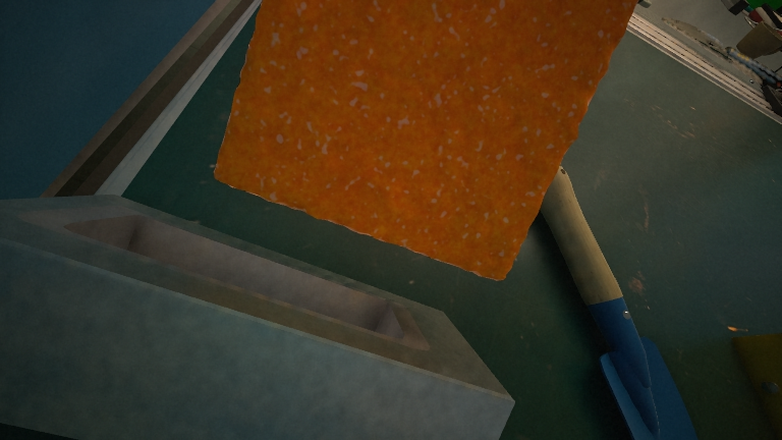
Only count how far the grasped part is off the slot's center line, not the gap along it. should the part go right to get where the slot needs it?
no
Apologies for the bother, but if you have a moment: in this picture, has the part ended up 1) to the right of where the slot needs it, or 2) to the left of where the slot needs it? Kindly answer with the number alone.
1
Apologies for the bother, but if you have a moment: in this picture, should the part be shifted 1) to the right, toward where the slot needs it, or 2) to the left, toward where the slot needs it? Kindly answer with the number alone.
2
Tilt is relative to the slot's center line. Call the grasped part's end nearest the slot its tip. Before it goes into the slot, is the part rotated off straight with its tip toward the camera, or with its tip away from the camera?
It's rotated with its tip away from the camera.
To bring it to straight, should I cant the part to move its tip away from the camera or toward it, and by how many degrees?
Tip toward the camera, 7°
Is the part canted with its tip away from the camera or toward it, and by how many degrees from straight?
Tip away from the camera, 7°
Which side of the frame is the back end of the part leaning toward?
Left
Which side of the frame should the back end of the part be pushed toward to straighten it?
Right
